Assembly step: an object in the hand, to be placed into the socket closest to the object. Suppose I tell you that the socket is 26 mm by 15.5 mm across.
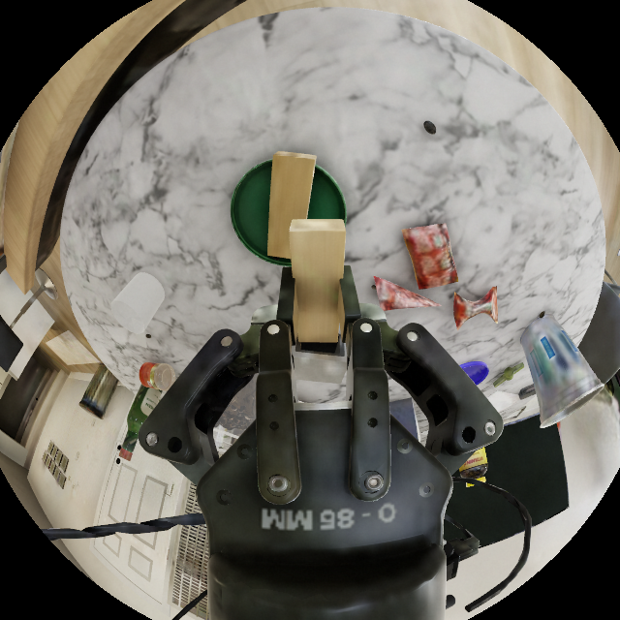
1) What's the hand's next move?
Swing the object's tail end 7° right, pivoting on its leading end. Roll it 2° clockwise, as seen from its tail end. Move the object 2.6 mm right and 2.8 mm closer to the camera. Then slide it straight in.
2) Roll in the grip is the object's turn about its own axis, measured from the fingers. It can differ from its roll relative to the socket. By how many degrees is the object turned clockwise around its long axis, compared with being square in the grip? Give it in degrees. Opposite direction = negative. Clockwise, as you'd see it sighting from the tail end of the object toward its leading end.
2
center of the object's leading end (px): (318, 334)
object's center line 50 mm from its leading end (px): (317, 270)
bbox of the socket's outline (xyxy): [300, 331, 339, 353]
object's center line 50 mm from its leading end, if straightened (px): (329, 271)
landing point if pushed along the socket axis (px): (317, 338)
